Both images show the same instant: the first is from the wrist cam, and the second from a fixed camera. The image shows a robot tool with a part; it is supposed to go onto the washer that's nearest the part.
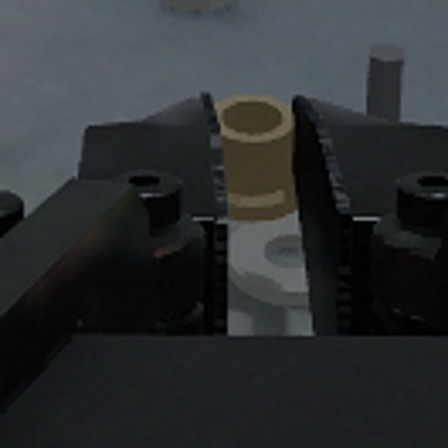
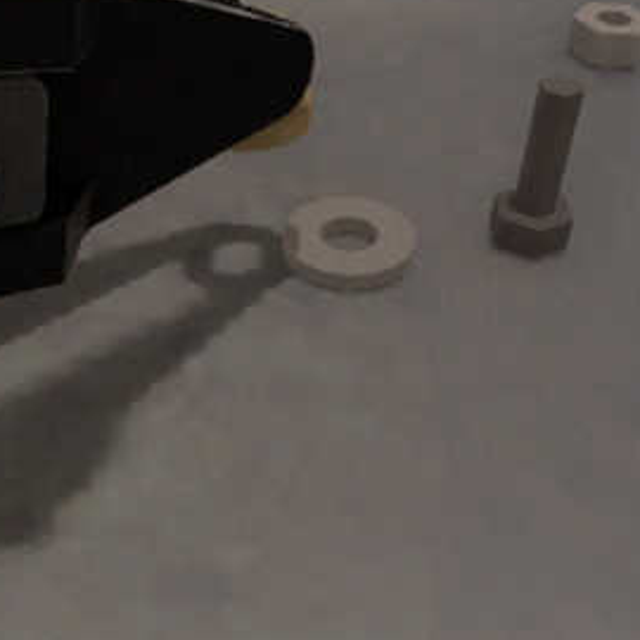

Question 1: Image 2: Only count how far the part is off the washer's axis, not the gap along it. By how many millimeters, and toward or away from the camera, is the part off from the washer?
3 mm toward the camera.

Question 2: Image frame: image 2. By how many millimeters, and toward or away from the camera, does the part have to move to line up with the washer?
3 mm away from the camera.

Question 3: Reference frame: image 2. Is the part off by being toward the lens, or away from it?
Toward the lens, 3 mm.

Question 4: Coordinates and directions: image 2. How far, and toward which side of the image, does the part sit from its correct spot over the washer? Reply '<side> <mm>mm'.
left 12mm

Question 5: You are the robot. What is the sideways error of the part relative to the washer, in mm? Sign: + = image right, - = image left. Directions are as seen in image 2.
-12 mm
